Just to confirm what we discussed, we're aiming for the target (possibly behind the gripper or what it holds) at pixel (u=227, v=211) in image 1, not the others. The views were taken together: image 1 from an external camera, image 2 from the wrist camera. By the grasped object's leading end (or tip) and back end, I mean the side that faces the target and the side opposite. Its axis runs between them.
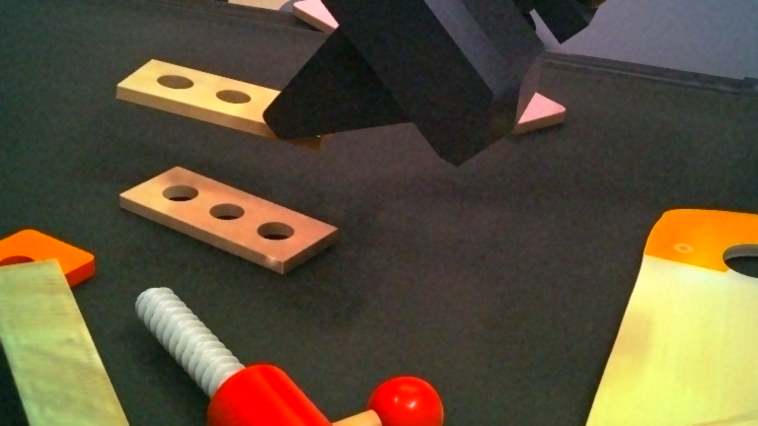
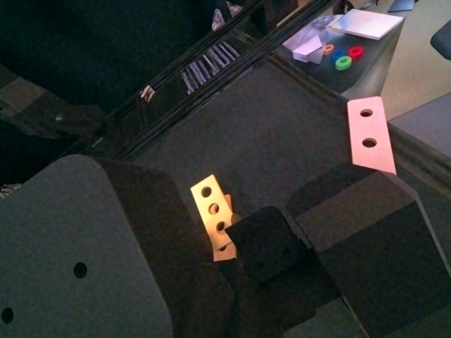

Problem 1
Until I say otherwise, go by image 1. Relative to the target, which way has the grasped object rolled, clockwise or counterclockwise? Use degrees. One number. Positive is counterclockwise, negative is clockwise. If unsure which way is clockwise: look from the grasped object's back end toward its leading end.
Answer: 19
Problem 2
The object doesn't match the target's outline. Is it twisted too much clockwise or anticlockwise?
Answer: anticlockwise
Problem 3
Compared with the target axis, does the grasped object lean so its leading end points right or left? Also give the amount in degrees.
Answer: Left, 6 deg
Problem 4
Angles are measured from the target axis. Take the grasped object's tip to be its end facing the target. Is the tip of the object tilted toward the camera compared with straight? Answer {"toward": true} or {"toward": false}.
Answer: {"toward": true}
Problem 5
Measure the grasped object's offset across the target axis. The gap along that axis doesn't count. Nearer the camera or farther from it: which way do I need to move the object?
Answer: Nearer the camera.
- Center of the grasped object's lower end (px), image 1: [231, 110]
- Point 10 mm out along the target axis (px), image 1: [227, 184]
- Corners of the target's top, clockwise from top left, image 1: [117, 194], [177, 164], [340, 228], [283, 262]
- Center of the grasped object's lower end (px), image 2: [215, 210]
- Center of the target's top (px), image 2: [220, 225]
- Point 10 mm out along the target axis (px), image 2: [215, 224]
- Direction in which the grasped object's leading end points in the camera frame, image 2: [0.35, 0.41, 0.84]
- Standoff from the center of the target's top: 30.4 mm
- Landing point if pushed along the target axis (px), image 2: [228, 216]
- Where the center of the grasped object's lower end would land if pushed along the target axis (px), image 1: [230, 192]
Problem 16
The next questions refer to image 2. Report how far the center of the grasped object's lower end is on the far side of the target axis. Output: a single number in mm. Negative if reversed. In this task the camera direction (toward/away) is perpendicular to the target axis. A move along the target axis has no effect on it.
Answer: -5.1
